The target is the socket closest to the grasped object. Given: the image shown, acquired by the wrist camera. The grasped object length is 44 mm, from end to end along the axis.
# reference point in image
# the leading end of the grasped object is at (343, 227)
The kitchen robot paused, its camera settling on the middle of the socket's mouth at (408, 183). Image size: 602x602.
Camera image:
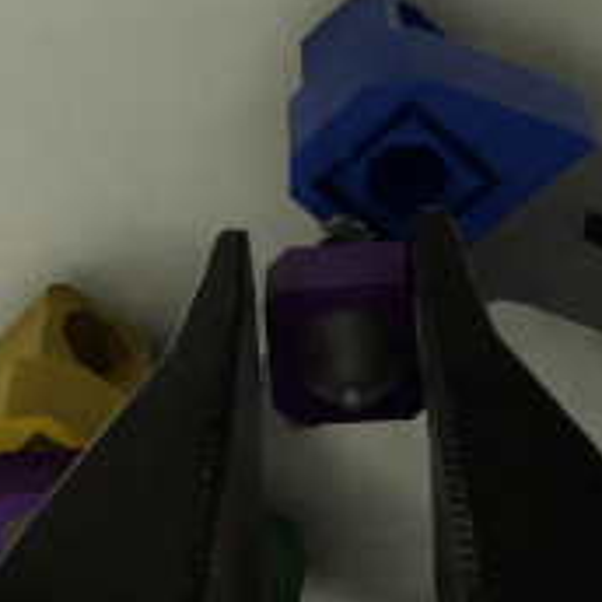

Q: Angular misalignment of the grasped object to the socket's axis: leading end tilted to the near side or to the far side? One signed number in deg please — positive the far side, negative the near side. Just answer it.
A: 5
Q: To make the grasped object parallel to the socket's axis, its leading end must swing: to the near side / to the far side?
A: near side
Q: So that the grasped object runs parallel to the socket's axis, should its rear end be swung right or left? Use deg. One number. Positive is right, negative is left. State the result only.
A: 1
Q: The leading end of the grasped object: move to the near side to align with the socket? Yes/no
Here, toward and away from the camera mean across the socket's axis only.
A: yes
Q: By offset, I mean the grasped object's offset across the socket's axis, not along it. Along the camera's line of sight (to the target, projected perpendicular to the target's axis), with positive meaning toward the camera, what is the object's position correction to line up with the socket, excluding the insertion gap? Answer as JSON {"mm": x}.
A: {"mm": 5.0}
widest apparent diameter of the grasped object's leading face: 43 px
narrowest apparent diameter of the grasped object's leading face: 37 px
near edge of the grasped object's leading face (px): (340, 208)
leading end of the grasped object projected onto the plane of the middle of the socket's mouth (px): (342, 220)
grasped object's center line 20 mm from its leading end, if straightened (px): (350, 309)
